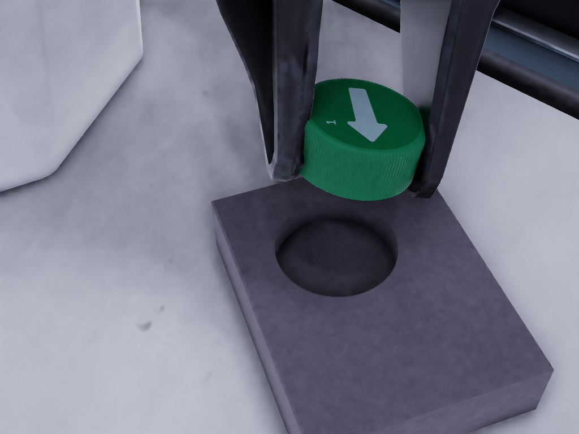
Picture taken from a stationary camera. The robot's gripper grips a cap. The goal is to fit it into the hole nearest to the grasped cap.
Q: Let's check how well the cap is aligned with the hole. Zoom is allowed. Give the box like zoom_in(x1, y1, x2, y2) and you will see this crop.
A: zoom_in(240, 30, 550, 340)
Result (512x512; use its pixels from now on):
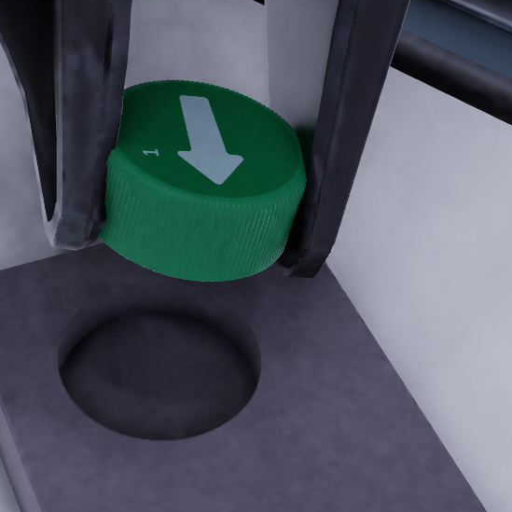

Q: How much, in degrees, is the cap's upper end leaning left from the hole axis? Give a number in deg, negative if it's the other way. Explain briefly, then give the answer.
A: Leading end at (184, 211)
10 mm back along its center line: (200, 153)
If it were straight, that would be at (187, 158)
The difference has a component of 12.8 px right
At about 7.47 px/mm, that's 12.8 / 7.47 = 1.7 mm
Its upper end leans asin(1.7 / 10) = 10° that way, so its leading end points left
Answer: -10

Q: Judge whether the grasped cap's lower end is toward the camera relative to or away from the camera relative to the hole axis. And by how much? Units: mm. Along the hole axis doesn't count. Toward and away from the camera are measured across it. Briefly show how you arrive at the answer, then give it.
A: Leading end at (184, 211), hole at (159, 356)
Gap along the axis ≈ 29.3 mm
Pushed straight in, it lands at (175, 344)
Its miss has a component of 13.7 px away from the camera
Scale that way ≈ 4.99 px/mm
Offset = 13.7 / 4.99 = 2.7 mm
Answer: away, 2.7 mm

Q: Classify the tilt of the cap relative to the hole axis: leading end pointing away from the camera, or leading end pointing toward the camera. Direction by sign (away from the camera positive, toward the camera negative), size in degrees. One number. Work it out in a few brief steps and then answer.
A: If it were straight, the cap would be seen about 45° from end-on
It's seen about 54° from end-on
Its upper end leans 54 - 45 = 9° away from the camera, so its leading end points toward the camera
Answer: -9
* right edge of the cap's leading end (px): (288, 231)
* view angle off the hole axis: 39°
